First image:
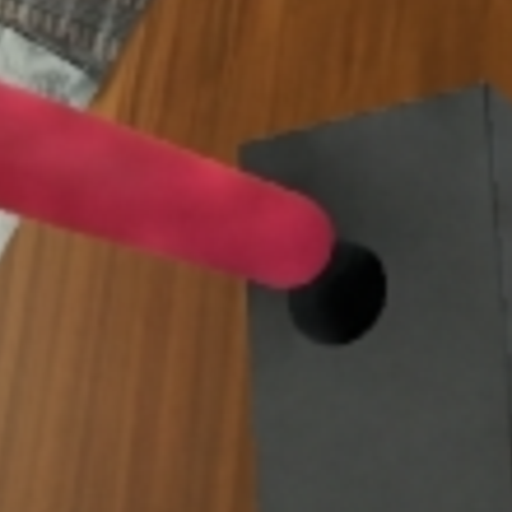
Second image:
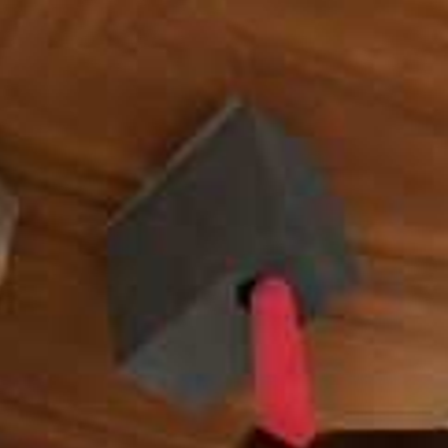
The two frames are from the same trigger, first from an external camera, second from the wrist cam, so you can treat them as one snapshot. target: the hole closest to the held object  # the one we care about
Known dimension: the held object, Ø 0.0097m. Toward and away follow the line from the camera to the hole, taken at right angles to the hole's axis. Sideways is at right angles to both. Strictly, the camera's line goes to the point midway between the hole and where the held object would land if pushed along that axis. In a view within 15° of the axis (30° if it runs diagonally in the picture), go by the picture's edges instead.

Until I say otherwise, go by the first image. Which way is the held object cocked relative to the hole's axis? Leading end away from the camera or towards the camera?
Towards

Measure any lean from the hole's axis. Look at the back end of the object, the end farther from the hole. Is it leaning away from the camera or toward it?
Away

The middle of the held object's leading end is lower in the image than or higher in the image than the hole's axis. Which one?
Higher

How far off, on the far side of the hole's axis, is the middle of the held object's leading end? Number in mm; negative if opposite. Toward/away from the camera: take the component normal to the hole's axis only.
3.1

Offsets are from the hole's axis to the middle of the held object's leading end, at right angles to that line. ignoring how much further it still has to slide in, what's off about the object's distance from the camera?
it's too far
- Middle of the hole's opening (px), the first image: (336, 292)
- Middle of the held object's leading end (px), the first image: (307, 247)
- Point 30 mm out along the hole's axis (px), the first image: (174, 227)
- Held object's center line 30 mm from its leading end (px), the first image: (76, 171)
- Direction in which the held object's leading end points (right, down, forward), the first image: [0.74, 0.14, 0.66]
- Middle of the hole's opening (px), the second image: (259, 293)
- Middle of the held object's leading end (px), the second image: (270, 289)
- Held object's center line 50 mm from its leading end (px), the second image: (284, 417)
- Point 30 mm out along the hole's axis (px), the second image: (282, 384)
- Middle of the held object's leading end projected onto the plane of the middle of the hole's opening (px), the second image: (267, 280)
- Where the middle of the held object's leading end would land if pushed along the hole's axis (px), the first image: (322, 254)

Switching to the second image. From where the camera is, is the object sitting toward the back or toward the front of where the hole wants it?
front

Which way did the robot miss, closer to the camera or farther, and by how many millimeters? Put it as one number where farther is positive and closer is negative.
-3.3 mm

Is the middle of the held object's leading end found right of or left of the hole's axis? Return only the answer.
Right
